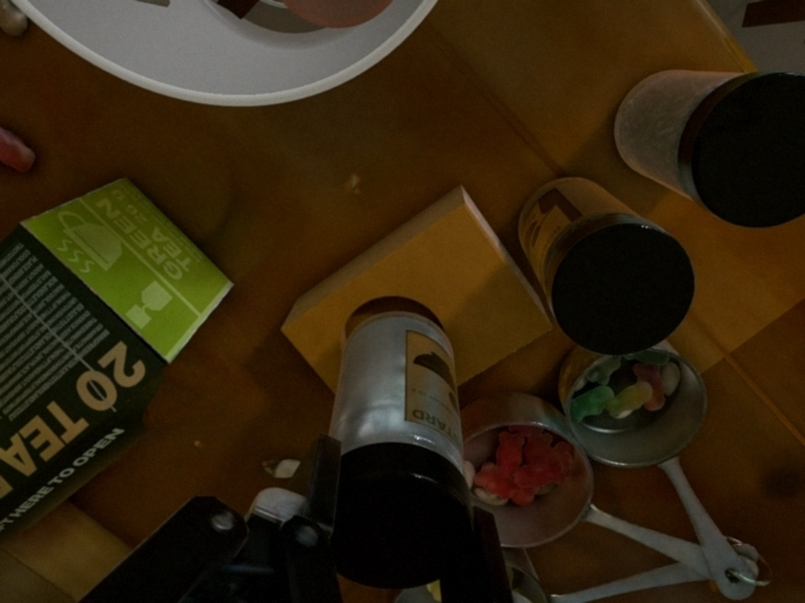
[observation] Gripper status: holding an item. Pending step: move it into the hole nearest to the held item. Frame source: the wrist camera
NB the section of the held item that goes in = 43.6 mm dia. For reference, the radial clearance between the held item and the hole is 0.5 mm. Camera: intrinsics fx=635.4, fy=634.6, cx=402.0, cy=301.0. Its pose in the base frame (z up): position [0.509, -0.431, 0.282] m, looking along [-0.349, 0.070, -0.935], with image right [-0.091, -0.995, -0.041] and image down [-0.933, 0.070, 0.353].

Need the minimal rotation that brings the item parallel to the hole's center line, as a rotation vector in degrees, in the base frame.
[-1, 7, 0]
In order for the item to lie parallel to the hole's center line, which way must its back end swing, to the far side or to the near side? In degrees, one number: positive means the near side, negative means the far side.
6.6
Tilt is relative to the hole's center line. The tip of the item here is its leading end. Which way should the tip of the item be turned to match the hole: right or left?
Right
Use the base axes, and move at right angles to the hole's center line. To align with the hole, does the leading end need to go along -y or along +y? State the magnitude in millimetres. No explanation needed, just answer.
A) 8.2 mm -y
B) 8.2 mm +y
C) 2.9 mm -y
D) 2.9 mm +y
D
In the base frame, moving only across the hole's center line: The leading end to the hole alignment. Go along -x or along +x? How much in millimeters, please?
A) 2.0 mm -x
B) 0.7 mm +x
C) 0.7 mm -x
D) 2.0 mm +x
A
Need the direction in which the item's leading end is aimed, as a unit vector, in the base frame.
[0.12, 0.01, -0.99]
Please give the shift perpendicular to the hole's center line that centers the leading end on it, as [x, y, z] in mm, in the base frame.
[-2.0, 2.9, 0.0]
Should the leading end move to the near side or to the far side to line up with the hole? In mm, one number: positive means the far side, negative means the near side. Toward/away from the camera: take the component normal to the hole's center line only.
2.5
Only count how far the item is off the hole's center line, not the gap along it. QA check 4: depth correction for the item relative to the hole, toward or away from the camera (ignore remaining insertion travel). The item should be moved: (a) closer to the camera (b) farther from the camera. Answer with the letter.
b
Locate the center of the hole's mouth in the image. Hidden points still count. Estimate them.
x=393, y=345
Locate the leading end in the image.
x=398, y=357
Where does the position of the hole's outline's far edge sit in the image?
x=388, y=392
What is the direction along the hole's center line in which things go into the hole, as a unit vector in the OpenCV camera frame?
[0.04, -0.35, 0.93]
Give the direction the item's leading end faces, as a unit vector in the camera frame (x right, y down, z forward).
[0.01, -0.46, 0.89]
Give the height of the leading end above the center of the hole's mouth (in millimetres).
15.7 mm
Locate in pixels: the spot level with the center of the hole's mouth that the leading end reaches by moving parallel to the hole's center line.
x=399, y=340
